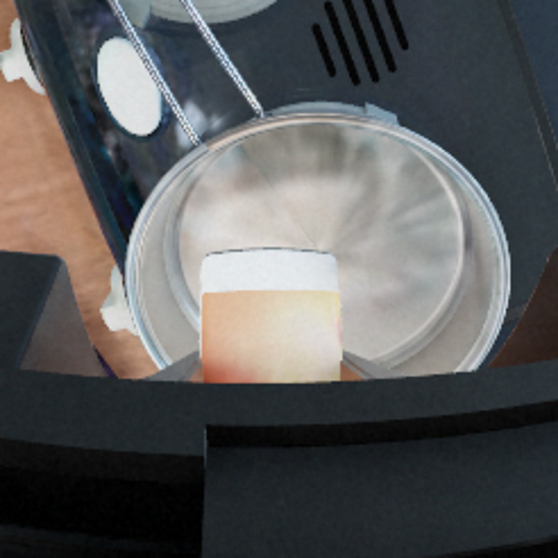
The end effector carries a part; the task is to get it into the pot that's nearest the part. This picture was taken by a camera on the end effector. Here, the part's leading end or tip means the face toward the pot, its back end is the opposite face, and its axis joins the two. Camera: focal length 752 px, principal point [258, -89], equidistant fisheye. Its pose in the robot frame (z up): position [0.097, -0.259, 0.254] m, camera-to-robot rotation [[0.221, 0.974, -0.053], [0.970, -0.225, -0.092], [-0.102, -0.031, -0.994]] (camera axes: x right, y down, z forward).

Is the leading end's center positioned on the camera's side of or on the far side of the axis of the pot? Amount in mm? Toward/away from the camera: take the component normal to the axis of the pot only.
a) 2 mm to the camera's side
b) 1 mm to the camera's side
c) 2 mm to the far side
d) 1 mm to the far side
c

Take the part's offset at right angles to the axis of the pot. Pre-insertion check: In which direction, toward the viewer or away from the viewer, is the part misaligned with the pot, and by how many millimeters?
Away from the viewer, 2 mm

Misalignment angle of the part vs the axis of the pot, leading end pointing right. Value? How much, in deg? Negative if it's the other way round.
-8

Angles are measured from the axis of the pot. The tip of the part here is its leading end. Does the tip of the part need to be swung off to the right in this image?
Yes.

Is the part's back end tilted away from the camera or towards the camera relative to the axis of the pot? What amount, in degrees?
Away, 10 degrees

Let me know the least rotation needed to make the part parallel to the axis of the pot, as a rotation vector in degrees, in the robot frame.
[4, -12, 0]

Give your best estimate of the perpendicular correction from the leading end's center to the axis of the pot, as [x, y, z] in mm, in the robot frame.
[1.6, 10.4, 0.0]

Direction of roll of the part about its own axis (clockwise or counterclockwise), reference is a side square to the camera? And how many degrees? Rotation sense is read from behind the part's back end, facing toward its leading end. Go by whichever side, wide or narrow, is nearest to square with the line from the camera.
Clockwise, 2 degrees

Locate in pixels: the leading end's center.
[267, 347]

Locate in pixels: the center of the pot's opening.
[317, 297]

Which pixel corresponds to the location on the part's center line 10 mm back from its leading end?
[268, 376]

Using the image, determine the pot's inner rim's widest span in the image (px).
361 px

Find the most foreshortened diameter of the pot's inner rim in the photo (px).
309 px

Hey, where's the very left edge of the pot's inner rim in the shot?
[137, 273]

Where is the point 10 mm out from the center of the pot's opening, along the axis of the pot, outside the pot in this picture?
[316, 316]

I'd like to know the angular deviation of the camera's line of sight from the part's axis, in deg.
42 degrees

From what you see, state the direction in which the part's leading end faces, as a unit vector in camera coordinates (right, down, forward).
[-0.02, -0.16, 0.99]

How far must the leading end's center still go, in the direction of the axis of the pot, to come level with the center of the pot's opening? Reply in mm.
24 mm

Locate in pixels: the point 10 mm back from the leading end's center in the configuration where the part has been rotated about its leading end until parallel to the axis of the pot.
[263, 370]

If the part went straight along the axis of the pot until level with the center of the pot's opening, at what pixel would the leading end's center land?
[276, 298]

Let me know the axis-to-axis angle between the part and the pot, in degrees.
13 degrees
